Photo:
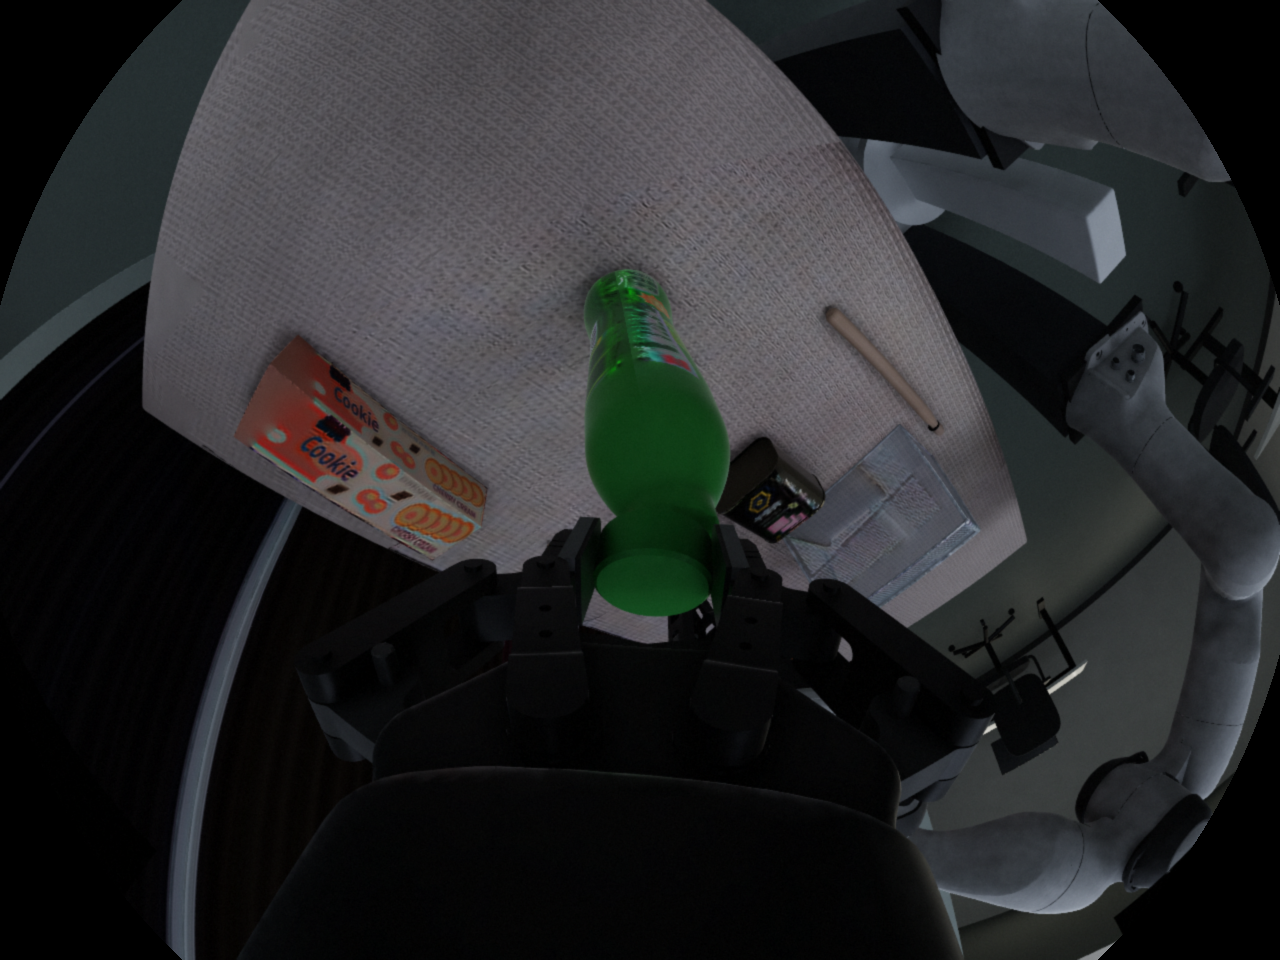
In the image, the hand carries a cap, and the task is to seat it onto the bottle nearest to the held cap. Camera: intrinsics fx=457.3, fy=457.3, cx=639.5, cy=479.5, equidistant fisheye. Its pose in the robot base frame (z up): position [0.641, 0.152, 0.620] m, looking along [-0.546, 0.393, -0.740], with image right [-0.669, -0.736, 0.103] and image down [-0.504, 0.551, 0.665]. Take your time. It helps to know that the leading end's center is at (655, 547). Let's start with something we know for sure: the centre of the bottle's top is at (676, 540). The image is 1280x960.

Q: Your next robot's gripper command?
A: Swing the cap's rear end 10 deg to the right, pivoting on its leading end. Shift the cap 8.0 mm to the right and 5.2 mm further from the camera. Then push it straight on.
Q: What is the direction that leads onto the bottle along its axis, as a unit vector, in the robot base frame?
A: [0.00, 0.00, -1.00]
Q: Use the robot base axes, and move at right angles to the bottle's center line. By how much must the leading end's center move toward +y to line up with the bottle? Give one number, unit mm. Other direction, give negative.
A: -3.9
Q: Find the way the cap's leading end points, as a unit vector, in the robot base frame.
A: [-0.10, -0.15, -0.98]
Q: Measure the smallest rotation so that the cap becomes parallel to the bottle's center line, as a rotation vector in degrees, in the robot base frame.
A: [9, -6, 0]
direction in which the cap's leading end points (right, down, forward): [0.08, -0.69, 0.72]
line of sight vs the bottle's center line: 51 deg
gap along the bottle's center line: 5.6 mm
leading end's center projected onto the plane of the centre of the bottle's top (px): (653, 535)
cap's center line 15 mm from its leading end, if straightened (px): (660, 581)
